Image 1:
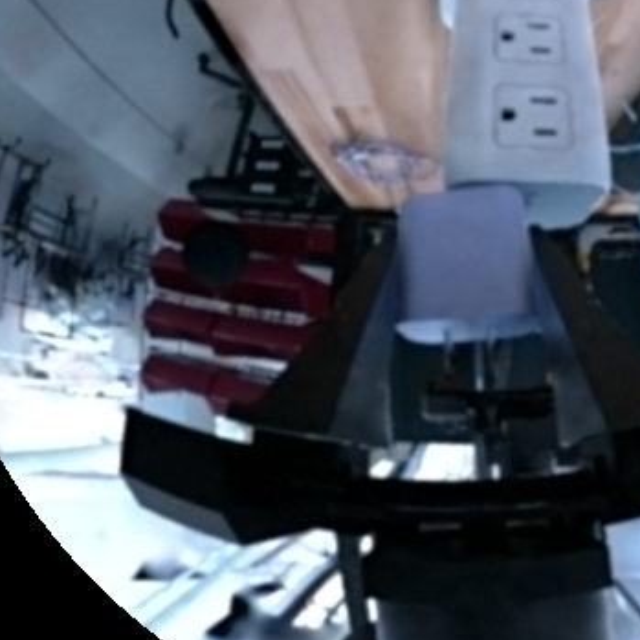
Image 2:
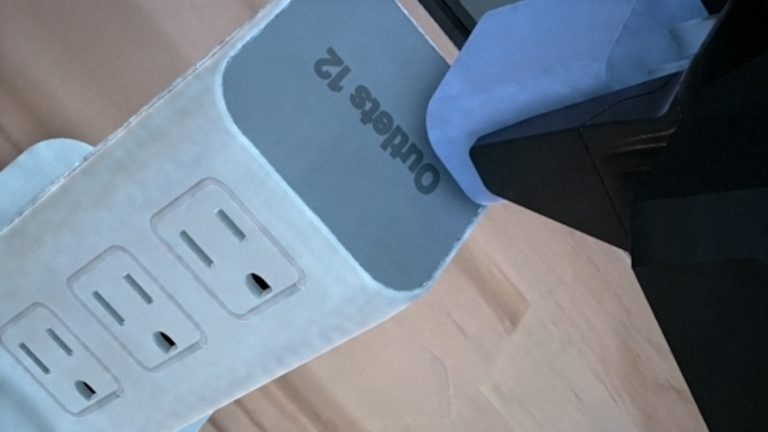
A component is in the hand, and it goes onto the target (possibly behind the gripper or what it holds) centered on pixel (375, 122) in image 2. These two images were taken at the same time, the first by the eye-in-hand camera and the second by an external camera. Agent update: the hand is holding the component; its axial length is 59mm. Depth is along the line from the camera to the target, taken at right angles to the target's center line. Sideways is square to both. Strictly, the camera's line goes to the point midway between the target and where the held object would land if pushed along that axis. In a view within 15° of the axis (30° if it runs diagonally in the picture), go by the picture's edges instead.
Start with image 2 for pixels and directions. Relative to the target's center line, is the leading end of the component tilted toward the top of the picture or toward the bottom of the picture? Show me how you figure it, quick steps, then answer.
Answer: Leading end at (489, 106)
30 mm back along its center line: (609, 76)
If it were straight, that would be at (592, 40)
The difference has a component of 39.1 px toward the bottom of the picture
At about 5.19 px/mm, that's 39.1 / 5.19 = 7.5 mm
Its tail end leans asin(7.5 / 30) = 14° that way, so its leading end points toward the top of the picture
So: Up
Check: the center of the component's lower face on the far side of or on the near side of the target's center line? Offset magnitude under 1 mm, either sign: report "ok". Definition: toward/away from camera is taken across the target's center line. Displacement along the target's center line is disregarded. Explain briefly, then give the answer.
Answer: Image 2: leading end at (489, 106), target at (375, 122)
Image 1: leading end at (462, 210), target at (522, 208)
Let g be the gap along the axis, d the offset away from image 2's camera, and s the offset downward in image 2
s ≈ 10.0 mm
In image 2 it looks 21.4 mm out along the axis: 0.73 g + 0.68 d - 0.02 s = 21.4
In image 1 it looks 0.3 mm out along the axis: 0.95 g - 0.1 d - 0.29 s = 0.3
Solving: g = 6.0 mm, d = 25.3 mm
So: Far side
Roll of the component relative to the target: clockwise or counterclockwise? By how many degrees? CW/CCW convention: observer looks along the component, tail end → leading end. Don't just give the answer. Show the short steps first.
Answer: Across its leading end, its midline runs from (455, 57) to (522, 153)
Matched to the target, that would run from (459, 52) to (519, 158)
So it's rolled about 8° counterclockwise
So: 8° counterclockwise
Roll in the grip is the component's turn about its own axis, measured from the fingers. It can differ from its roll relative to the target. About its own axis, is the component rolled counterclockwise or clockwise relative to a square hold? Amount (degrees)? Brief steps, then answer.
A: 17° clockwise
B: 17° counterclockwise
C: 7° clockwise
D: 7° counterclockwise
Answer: Across its leading end, its midline runs from (455, 57) to (522, 153)
Square in the fingers, that would run from (459, 52) to (519, 158)
So it's rolled about 7° counterclockwise
So: D
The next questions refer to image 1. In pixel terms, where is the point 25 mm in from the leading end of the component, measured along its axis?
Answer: (465, 276)
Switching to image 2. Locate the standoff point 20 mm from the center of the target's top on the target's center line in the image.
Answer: (439, 78)
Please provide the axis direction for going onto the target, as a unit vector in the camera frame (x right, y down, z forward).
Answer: [-0.61, 0.37, 0.70]
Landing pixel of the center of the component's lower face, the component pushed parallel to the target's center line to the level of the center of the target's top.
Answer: (471, 118)
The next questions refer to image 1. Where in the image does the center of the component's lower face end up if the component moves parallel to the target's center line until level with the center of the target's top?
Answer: (463, 194)
